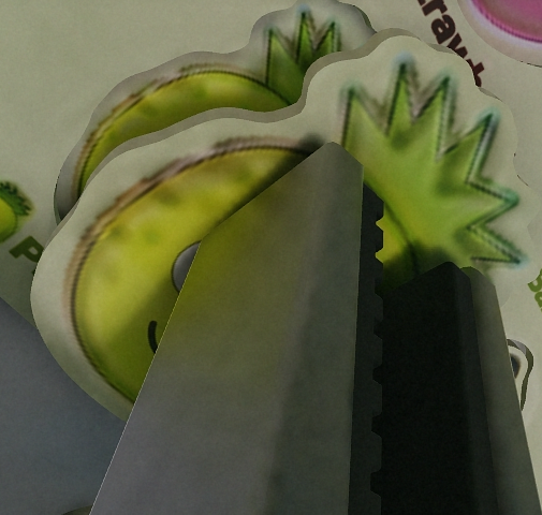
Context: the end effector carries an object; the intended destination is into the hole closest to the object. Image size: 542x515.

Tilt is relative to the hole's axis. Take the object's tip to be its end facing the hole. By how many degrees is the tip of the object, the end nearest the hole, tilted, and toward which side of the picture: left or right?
5.6° to the right
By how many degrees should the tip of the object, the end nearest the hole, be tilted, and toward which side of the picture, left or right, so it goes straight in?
5.6° to the left
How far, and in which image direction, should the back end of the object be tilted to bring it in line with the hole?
5.6° to the right
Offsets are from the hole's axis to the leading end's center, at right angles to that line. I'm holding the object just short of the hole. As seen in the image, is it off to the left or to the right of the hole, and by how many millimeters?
To the right, 0.6 mm
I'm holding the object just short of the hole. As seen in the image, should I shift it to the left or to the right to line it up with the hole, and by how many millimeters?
To the left, 0.6 mm
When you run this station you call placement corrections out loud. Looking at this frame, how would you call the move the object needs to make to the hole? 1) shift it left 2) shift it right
1
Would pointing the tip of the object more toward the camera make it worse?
Yes
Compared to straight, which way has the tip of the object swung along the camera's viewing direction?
Toward the camera
